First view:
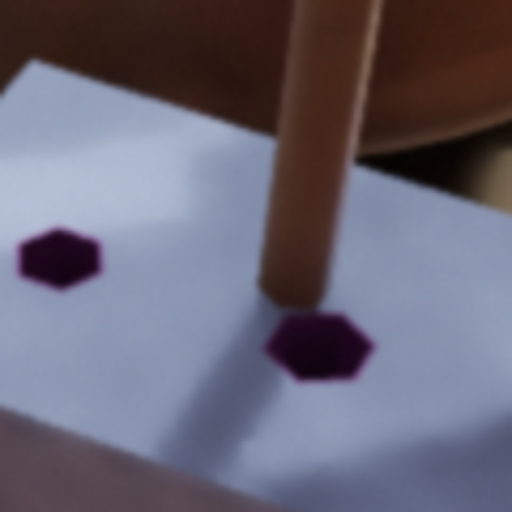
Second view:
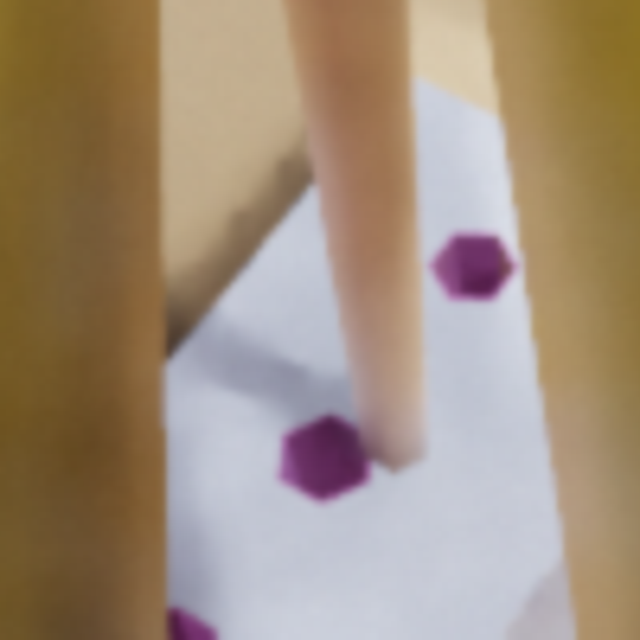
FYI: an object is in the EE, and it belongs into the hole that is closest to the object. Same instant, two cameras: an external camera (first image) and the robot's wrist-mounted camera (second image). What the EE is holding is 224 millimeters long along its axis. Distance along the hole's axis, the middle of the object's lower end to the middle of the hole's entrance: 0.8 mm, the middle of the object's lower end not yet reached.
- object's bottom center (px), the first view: (294, 287)
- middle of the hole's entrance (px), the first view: (320, 347)
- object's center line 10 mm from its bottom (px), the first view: (313, 163)
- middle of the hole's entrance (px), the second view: (326, 458)
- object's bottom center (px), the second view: (396, 442)
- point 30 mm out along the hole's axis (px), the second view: (293, 328)
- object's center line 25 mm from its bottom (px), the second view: (387, 362)
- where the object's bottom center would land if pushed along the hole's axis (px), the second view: (396, 446)
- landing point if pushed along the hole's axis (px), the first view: (293, 296)
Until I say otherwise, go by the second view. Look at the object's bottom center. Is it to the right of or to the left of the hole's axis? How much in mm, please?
5 mm right
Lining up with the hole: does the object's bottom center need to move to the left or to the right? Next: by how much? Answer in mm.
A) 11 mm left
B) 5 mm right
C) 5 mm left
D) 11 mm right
C
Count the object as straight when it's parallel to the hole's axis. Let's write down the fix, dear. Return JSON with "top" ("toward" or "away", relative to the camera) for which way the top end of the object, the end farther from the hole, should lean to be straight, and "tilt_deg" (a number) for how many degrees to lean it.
{"top": "away", "tilt_deg": 5}
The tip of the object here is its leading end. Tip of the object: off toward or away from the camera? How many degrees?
Away, 5°
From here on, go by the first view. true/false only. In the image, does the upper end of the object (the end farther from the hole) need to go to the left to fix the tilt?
true
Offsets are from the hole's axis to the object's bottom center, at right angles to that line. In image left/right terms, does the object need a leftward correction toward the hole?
No
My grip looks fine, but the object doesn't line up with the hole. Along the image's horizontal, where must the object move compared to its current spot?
To the right of it.
